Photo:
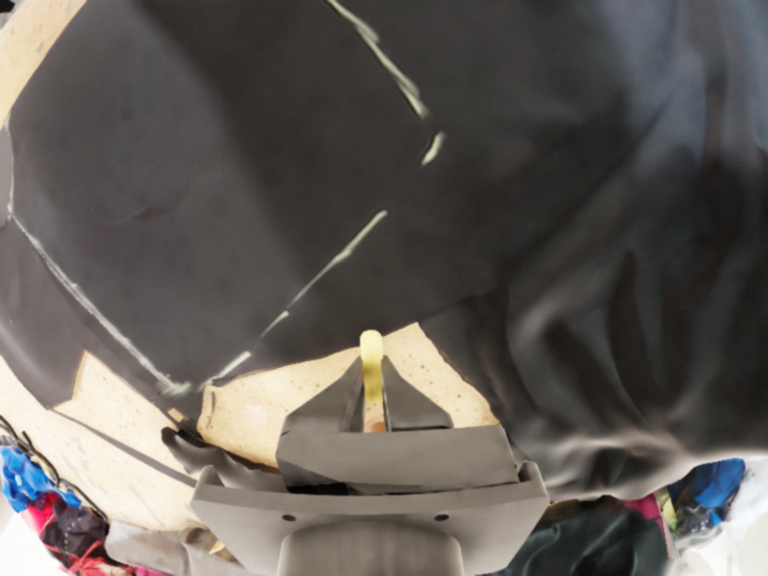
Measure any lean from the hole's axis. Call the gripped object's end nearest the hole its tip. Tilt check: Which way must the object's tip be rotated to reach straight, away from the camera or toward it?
The tip must be rotated 9° away from the camera.

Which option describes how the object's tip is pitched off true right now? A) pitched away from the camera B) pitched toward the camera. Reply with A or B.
B

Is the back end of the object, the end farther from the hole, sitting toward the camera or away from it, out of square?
Away from it

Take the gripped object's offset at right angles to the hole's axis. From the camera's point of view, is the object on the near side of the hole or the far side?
The near side.

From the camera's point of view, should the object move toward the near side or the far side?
Toward the far side.

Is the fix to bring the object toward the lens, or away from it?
Away from the lens, 2 mm.

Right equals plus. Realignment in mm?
2 mm
